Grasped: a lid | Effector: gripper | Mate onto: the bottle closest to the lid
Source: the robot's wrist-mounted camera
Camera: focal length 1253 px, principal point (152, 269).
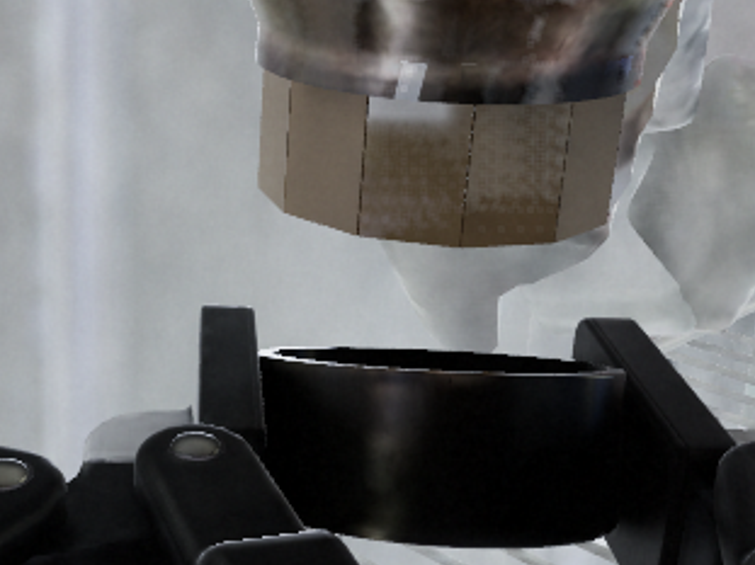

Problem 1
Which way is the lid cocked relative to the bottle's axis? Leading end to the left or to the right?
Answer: left
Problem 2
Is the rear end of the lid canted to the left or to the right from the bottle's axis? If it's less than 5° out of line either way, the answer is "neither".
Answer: neither
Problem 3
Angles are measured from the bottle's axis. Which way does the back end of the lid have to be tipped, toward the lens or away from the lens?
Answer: Away from the lens
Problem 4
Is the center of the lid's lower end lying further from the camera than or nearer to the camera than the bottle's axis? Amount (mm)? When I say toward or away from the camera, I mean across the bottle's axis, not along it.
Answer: further, 6.3 mm
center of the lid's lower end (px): (434, 359)
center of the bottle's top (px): (430, 194)
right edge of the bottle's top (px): (611, 208)
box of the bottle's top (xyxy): [262, 153, 607, 247]
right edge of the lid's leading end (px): (626, 368)
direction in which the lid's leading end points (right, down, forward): [0.04, -1.00, 0.00]
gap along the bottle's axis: 22.5 mm
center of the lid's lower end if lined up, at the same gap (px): (413, 377)
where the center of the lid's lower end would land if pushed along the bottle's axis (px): (452, 181)
